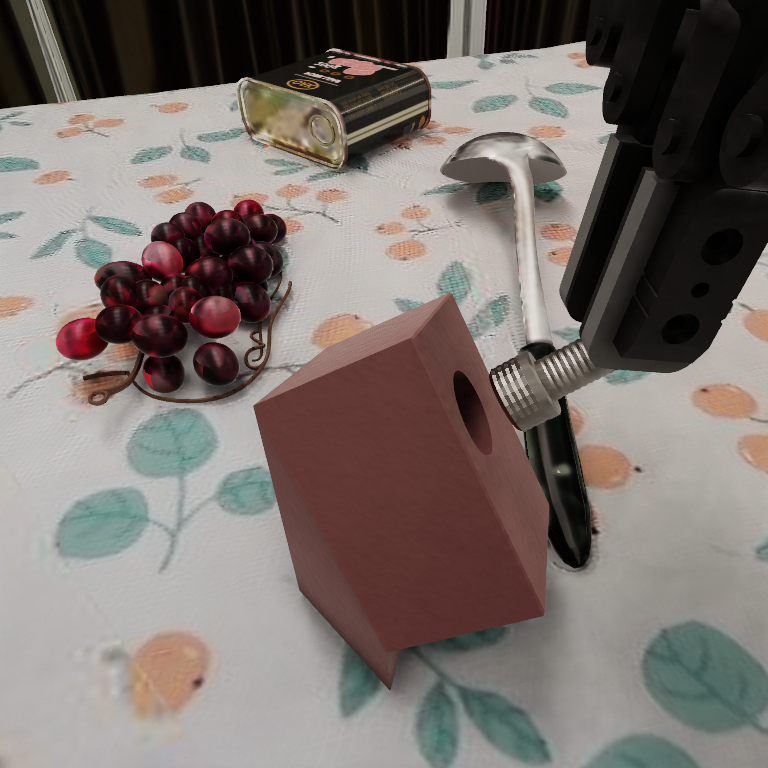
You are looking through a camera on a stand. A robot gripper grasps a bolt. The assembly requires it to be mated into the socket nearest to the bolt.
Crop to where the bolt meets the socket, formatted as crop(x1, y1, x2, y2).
crop(400, 310, 620, 530)
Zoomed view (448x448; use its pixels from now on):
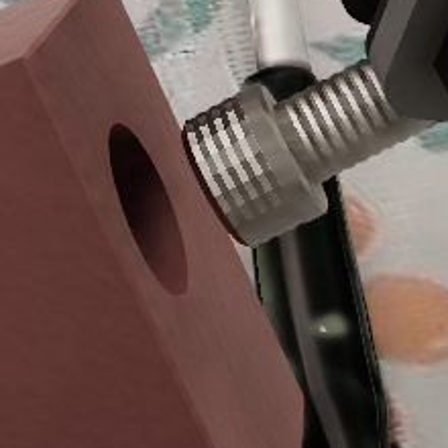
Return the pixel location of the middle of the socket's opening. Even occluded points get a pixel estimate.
[149, 209]
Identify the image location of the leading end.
[212, 187]
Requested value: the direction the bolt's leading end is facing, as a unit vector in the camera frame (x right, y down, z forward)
[-0.83, 0.46, 0.31]
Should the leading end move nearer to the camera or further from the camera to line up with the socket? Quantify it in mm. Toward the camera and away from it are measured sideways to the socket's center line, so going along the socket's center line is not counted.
1 mm further
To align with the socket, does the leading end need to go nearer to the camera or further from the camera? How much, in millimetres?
1 mm further
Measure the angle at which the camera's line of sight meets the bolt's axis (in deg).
81
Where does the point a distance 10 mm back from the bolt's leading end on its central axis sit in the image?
[294, 145]
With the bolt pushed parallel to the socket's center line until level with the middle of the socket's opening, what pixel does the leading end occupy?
[148, 210]
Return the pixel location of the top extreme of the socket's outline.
[116, 122]
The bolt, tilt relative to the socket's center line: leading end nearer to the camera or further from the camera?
Nearer
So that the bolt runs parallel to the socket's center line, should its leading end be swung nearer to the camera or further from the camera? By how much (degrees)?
3 deg further
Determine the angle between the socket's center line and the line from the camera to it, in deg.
75
